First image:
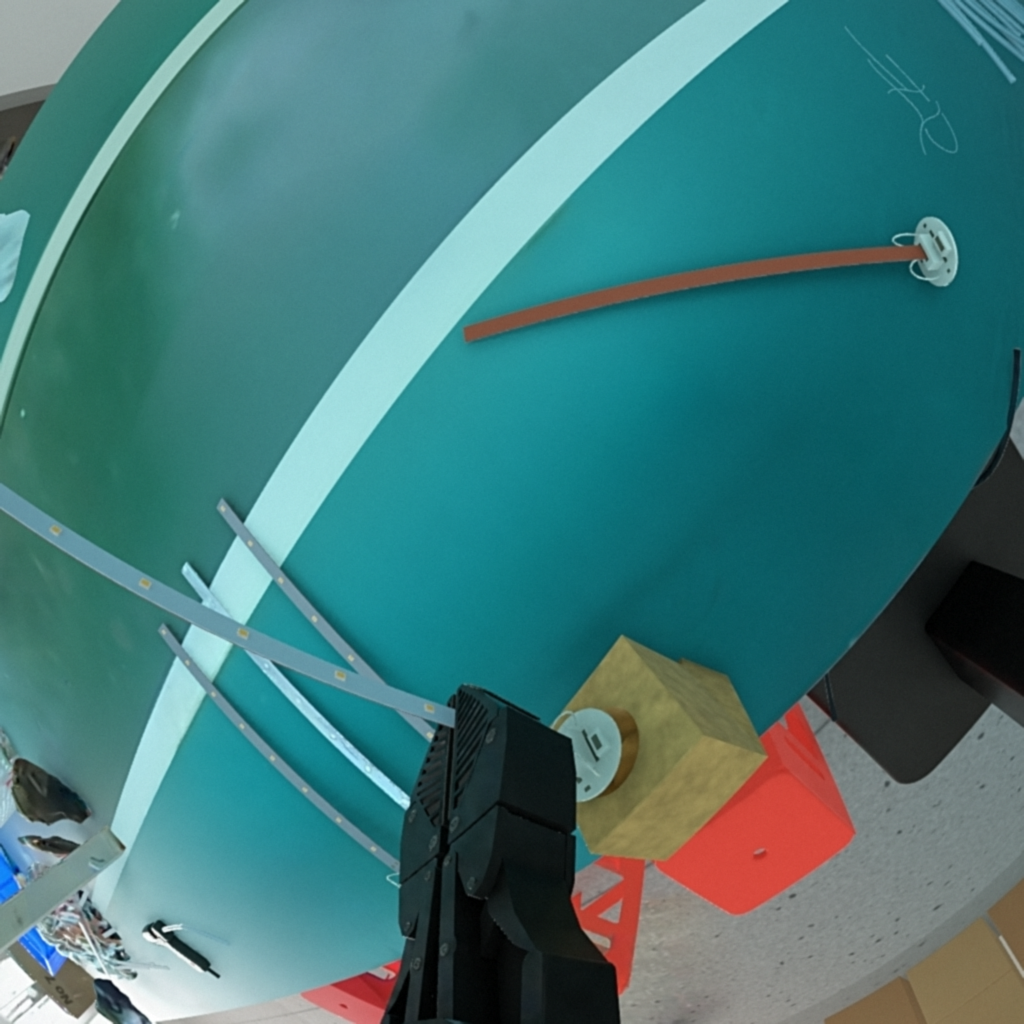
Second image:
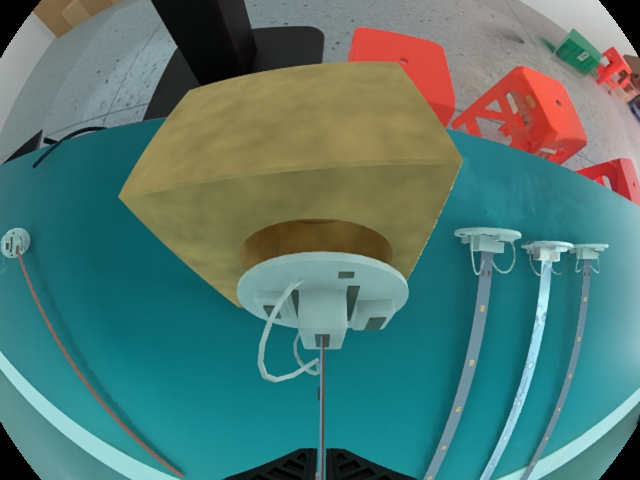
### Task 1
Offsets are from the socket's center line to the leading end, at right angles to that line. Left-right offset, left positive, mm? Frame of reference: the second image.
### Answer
-2 mm
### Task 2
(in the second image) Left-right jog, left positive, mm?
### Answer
2 mm
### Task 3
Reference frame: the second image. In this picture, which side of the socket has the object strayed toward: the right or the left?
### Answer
It has strayed toward the right.
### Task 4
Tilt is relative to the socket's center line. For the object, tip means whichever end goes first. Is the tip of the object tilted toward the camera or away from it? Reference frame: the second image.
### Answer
away
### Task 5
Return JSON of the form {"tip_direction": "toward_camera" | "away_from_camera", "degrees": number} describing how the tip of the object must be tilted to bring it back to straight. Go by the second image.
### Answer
{"tip_direction": "toward_camera", "degrees": 5.4}
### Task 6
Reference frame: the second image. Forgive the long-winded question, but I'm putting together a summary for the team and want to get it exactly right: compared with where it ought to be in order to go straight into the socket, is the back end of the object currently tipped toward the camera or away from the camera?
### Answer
Toward
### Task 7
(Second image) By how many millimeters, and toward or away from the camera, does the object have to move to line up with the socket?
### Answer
4 mm away from the camera.
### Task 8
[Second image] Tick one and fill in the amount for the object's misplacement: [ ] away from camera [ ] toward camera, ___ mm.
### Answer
Toward camera, 4 mm
